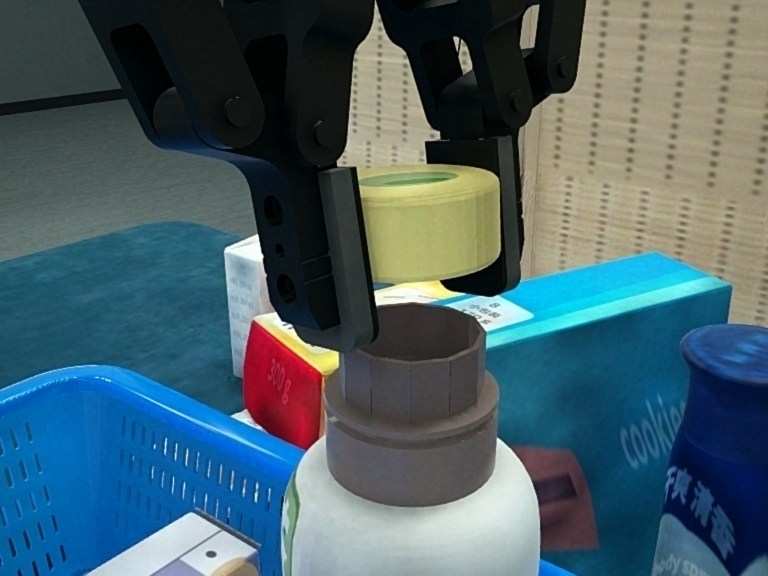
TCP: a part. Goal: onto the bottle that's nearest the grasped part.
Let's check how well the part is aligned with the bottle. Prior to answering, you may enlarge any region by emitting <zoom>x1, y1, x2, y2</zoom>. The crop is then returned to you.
<zoom>320, 140, 610, 430</zoom>
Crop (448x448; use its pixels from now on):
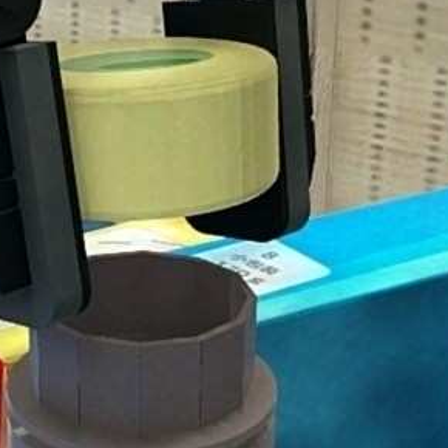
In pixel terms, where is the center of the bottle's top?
[141, 294]
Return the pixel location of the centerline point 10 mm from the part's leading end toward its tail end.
[137, 115]
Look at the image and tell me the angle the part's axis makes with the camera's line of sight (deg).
74
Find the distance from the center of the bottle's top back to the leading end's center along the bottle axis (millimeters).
18
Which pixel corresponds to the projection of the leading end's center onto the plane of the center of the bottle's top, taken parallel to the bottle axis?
[139, 293]
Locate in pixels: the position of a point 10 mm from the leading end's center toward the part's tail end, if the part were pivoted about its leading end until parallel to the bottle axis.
[141, 116]
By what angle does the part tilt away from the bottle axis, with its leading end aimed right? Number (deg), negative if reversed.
3
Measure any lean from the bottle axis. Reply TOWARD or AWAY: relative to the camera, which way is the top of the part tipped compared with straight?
AWAY
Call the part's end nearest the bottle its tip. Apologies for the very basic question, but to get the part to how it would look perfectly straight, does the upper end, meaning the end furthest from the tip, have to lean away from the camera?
No
